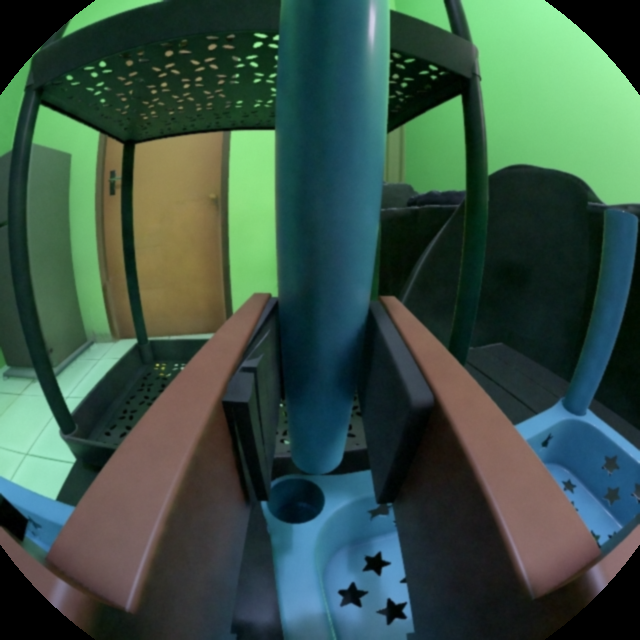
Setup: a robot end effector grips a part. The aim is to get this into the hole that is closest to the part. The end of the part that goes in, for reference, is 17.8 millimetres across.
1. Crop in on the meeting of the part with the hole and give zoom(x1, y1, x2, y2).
zoom(120, 200, 470, 550)
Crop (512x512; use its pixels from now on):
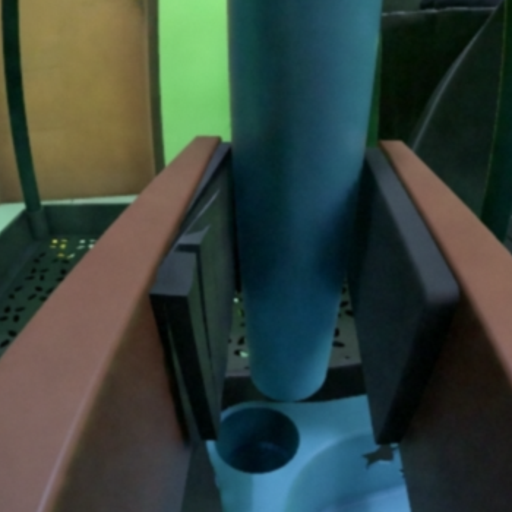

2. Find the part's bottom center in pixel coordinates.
[287, 372]

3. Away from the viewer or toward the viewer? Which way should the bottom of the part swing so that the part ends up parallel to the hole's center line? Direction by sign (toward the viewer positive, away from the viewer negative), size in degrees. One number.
8.3

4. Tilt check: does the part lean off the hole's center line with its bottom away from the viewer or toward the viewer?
away

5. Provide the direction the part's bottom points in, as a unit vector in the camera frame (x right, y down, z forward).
[-0.03, 0.88, 0.46]

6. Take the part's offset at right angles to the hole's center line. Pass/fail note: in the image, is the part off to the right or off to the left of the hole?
Off to the right

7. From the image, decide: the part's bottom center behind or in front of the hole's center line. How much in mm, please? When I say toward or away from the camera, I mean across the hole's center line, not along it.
11.9 mm behind

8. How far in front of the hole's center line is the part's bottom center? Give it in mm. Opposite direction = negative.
-11.9

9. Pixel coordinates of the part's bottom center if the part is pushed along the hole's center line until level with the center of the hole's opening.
[287, 399]

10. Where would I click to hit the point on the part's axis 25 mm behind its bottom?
[291, 300]

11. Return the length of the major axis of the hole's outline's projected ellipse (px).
85

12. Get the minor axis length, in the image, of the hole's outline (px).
67

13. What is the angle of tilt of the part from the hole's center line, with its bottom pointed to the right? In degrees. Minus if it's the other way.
-0.4

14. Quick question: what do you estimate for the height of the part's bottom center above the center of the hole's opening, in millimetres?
10.6

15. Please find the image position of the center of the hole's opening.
[256, 437]
